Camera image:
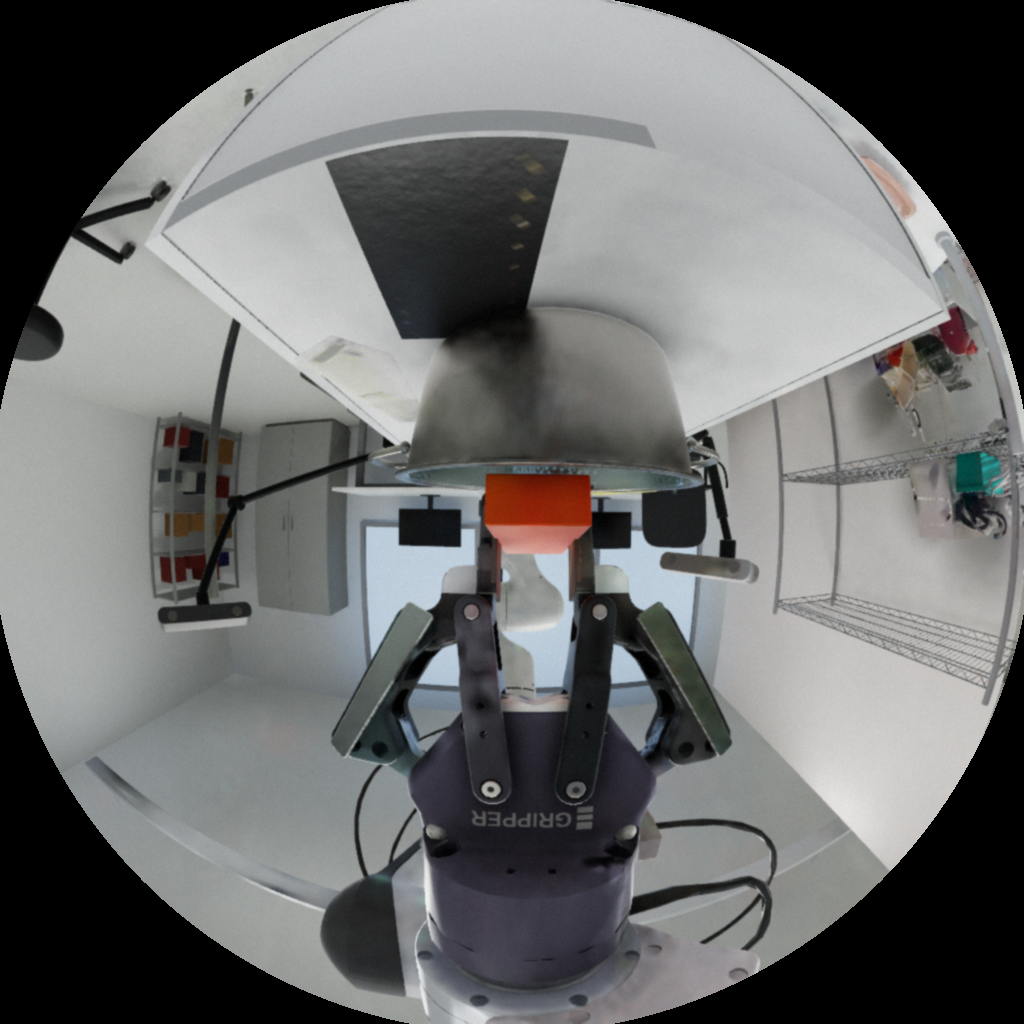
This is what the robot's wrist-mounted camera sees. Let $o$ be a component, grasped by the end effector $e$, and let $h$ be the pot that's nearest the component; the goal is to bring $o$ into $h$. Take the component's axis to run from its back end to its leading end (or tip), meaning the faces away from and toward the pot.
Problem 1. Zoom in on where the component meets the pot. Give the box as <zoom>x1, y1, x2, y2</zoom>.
<zoom>210, 120, 810, 720</zoom>
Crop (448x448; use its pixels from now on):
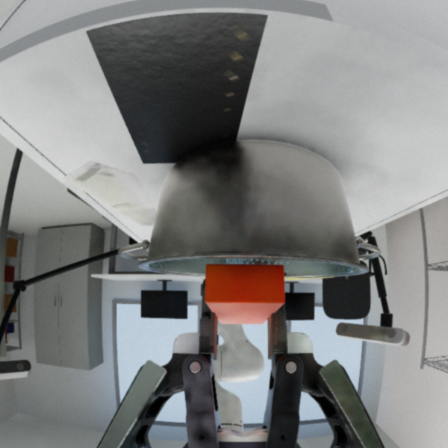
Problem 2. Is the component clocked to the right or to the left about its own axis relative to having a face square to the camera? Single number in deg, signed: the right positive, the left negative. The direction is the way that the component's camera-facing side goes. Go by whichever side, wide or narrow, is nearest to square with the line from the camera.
1.0
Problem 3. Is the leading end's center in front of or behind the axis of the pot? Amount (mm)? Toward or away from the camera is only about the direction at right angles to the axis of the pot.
Unclear from this view: probably between 22.0 mm in front and 2.0 mm behind. A closer look or another angle would help.
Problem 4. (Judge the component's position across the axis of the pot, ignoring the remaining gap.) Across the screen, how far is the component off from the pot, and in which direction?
5.5 mm to the left
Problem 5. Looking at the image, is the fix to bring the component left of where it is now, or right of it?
The fix is to bring it right.
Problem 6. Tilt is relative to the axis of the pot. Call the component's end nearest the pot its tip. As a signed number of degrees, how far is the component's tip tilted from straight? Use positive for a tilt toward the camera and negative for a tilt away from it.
-11.1°
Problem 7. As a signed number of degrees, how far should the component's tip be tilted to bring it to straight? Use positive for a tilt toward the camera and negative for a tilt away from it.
+11.1°
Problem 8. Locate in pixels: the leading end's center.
(242, 289)
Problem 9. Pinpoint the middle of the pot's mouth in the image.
(253, 270)
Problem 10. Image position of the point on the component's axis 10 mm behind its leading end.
(242, 308)
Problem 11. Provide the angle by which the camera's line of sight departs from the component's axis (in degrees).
77.5
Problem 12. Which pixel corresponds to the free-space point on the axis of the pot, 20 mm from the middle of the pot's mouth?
(252, 307)
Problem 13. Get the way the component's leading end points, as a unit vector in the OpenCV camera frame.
[0.02, -0.98, 0.20]
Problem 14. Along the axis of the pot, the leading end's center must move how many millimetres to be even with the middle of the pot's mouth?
10.5 mm
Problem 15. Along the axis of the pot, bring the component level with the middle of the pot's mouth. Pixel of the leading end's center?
(243, 269)
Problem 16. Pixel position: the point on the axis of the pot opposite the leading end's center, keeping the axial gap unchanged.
(252, 289)
